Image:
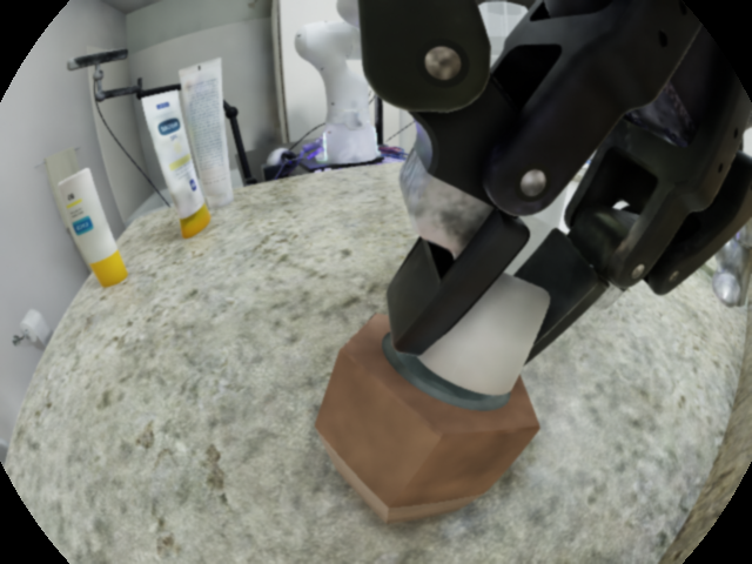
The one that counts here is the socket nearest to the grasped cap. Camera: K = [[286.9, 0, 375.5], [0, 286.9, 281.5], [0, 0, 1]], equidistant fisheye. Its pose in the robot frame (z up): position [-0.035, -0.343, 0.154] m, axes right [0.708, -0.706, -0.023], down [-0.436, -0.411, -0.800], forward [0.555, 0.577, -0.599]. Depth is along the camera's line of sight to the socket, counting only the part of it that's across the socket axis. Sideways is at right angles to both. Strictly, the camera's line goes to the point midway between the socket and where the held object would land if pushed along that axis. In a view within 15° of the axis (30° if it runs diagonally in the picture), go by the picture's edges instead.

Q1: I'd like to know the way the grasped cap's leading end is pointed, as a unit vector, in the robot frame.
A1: [-0.54, -0.06, -0.84]

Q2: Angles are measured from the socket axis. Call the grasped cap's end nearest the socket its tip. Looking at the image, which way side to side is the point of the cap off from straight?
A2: Right

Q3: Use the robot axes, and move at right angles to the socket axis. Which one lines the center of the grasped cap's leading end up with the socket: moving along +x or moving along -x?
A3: +x

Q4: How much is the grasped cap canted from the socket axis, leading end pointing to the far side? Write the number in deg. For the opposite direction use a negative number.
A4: -4.1

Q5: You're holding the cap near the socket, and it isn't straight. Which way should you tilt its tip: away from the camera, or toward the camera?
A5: away

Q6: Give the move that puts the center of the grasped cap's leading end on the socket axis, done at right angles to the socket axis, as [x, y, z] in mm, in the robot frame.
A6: [2.0, 4.4, -1.1]

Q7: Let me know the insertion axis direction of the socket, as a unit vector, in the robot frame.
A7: [-0.49, 0.00, -0.87]

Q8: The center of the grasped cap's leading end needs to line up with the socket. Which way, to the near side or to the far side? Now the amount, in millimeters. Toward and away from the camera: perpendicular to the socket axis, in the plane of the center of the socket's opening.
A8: Far side, 3.3 mm

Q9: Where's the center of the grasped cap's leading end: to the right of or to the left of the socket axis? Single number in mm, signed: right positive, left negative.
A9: 3.7
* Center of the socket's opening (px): (448, 363)
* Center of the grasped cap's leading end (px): (463, 366)
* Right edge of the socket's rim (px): (499, 388)
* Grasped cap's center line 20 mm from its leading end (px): (496, 289)
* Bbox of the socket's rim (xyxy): [395, 334, 499, 400]
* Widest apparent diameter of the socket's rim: 113 px
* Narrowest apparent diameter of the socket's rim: 48 px
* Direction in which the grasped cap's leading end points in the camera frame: [-0.32, 0.93, 0.17]
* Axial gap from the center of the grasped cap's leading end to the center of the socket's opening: 2.8 mm
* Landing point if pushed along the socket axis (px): (459, 375)
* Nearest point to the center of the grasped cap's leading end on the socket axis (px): (453, 355)
